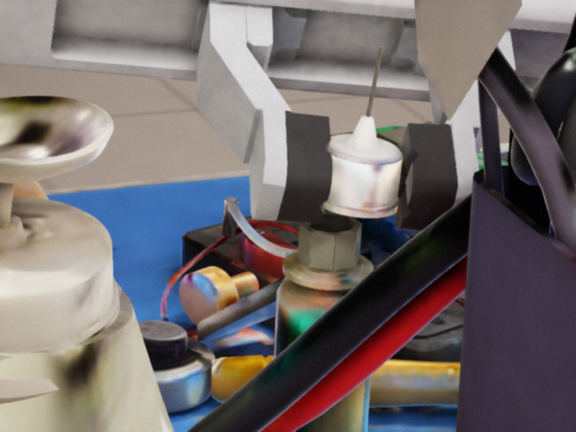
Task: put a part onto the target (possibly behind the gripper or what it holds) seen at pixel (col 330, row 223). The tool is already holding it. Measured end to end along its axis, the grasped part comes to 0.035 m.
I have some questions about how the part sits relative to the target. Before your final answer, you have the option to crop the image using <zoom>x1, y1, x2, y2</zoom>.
<zoom>210, 0, 530, 320</zoom>
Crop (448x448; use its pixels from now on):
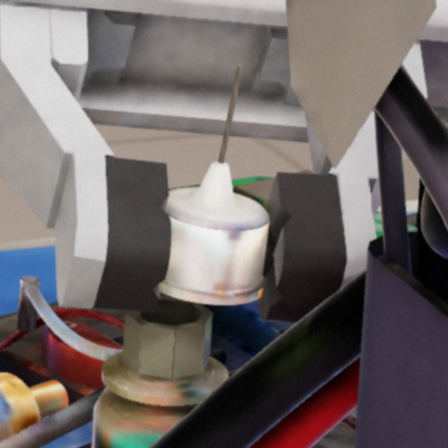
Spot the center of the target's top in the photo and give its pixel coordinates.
(168, 312)
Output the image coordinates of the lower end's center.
(201, 281)
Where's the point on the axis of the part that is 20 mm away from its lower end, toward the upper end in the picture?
(221, 159)
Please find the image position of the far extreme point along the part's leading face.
(202, 259)
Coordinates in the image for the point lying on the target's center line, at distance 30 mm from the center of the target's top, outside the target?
(179, 130)
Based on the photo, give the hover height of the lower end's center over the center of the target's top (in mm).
6
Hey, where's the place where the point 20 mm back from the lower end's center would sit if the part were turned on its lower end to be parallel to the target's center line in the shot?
(209, 159)
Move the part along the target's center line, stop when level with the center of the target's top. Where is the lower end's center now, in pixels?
(199, 318)
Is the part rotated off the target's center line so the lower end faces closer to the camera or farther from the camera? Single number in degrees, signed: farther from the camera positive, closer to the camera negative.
-1
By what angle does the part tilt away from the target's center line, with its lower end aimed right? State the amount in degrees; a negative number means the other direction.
-5
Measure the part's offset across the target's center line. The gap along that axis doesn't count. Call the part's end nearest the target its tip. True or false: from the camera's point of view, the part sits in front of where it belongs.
True
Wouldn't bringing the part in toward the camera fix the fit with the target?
No
